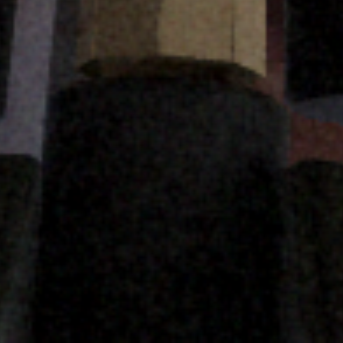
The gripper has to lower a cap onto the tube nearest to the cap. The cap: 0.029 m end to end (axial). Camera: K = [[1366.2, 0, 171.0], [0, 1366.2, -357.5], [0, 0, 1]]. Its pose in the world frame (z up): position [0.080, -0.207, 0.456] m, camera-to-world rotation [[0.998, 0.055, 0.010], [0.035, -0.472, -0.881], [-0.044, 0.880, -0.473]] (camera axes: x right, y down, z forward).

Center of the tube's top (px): [170, 74]
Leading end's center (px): [168, 99]
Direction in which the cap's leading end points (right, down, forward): [0.06, -0.87, 0.48]
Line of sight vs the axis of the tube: 79.3°
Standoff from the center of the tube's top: 1.2 mm
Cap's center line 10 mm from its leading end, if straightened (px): [162, 240]
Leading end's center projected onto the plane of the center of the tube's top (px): [168, 83]

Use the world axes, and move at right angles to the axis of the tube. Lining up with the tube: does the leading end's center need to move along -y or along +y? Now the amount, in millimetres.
+y, 3.6 mm

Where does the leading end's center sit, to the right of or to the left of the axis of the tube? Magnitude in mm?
Left, 0.1 mm

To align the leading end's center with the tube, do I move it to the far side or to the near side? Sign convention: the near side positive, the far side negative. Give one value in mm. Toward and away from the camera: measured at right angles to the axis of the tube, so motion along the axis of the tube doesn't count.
3.6

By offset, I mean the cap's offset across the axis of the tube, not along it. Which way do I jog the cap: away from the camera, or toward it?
toward

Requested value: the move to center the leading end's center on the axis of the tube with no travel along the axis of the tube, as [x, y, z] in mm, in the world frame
[0.0, 3.6, 0.0]

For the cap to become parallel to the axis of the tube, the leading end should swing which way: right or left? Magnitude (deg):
Left, 0.8°

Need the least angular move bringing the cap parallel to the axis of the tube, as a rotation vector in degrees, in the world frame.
[1, 1, 0]

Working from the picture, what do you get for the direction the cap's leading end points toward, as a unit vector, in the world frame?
[0.01, -0.01, -1.00]
